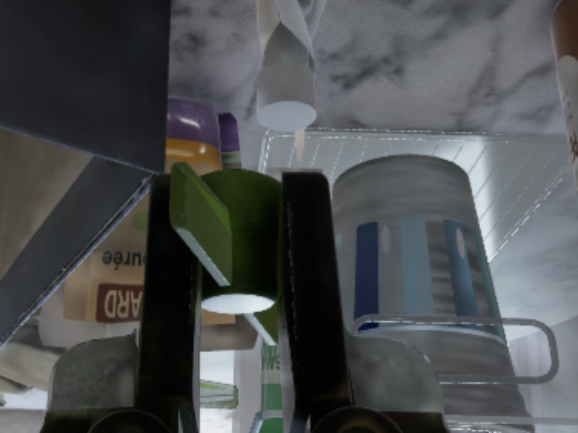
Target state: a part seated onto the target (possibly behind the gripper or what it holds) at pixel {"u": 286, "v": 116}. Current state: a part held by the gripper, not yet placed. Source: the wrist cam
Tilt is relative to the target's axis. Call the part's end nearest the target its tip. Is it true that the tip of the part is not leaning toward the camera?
No
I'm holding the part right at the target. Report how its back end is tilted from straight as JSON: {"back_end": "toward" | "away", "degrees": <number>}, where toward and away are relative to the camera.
{"back_end": "away", "degrees": 2}
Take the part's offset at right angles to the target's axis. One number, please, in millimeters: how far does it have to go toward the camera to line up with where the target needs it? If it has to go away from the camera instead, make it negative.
+3.5 mm
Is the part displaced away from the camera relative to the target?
Yes
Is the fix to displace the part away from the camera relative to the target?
No
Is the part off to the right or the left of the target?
It's off to the left.
